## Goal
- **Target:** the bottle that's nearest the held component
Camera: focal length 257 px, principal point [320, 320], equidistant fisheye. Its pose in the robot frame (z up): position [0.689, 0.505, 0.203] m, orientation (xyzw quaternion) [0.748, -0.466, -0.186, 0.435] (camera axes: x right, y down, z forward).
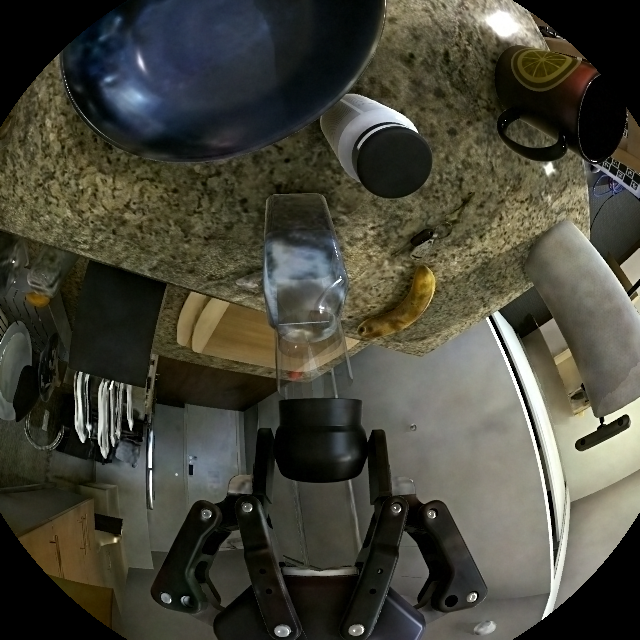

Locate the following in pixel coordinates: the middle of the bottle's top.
[315, 389]

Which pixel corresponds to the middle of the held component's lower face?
[320, 402]

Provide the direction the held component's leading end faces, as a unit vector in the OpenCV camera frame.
[0.00, -0.92, 0.39]

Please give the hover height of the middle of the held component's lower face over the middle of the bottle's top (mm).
7.7

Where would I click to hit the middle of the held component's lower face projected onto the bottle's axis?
[317, 402]

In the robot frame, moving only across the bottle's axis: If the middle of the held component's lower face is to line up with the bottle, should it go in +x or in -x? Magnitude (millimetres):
0.3 mm -x

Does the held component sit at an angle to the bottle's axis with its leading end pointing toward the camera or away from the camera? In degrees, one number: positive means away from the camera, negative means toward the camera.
-11.0

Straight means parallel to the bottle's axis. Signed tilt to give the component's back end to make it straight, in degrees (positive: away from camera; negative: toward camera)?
-11.0°

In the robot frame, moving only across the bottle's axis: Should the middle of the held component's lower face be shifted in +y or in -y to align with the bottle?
+y

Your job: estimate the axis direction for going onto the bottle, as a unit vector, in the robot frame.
[0.00, 0.00, -1.00]

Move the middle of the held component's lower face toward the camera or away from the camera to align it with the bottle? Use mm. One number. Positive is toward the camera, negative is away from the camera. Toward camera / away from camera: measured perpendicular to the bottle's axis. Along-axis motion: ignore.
0.8

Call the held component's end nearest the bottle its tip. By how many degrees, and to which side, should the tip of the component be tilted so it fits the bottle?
7.3° to the left

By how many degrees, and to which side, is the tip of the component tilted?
7.3° to the right

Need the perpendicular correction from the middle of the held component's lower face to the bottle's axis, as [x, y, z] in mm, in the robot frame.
[-0.3, 1.9, 0.0]
